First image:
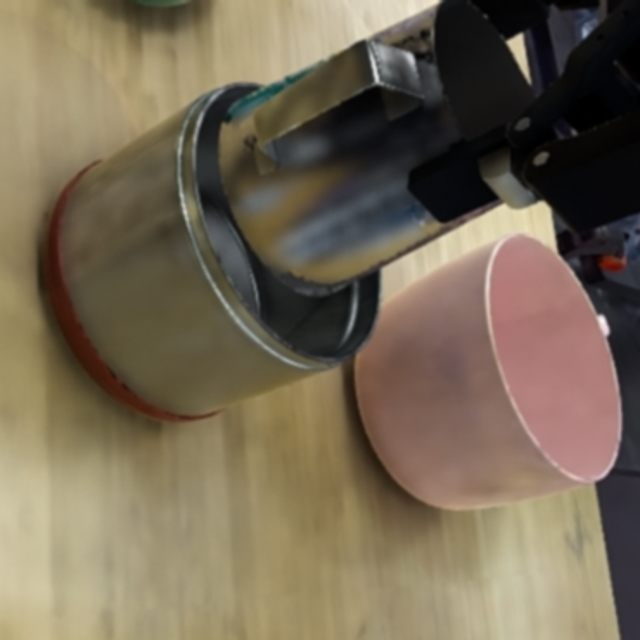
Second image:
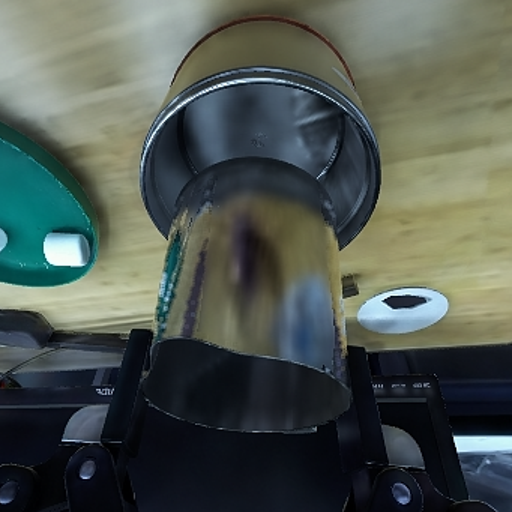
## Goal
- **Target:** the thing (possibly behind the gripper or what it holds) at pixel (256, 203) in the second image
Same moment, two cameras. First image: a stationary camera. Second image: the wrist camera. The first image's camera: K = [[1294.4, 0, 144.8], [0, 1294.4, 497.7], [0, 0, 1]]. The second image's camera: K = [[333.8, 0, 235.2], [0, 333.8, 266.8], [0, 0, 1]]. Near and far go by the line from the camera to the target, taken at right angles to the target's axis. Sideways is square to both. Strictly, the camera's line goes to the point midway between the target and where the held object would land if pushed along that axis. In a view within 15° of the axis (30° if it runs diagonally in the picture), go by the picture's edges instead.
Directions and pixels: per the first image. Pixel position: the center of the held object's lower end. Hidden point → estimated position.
(288, 196)
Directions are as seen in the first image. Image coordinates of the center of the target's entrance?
(294, 221)
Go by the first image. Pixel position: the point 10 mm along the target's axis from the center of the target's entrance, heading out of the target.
(315, 210)
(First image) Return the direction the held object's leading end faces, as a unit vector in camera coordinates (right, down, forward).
[-0.71, 0.24, 0.66]
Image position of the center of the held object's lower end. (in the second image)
(253, 227)
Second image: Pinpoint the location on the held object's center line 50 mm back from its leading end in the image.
(248, 312)
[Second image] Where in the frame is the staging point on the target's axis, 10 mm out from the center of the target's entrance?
(256, 217)
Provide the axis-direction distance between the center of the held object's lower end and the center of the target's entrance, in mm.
5.7 mm
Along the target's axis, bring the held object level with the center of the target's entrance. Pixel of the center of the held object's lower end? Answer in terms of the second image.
(253, 220)
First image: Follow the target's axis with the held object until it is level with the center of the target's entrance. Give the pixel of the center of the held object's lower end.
(276, 202)
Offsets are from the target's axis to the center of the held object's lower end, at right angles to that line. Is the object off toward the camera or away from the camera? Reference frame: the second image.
away from the camera
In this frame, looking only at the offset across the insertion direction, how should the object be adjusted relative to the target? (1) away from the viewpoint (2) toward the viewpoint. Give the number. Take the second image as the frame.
2
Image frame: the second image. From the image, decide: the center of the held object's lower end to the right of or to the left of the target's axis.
Left
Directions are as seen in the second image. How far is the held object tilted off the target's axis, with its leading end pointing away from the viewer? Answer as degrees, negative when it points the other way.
1
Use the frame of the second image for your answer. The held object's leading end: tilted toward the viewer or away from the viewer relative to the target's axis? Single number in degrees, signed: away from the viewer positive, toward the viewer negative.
1
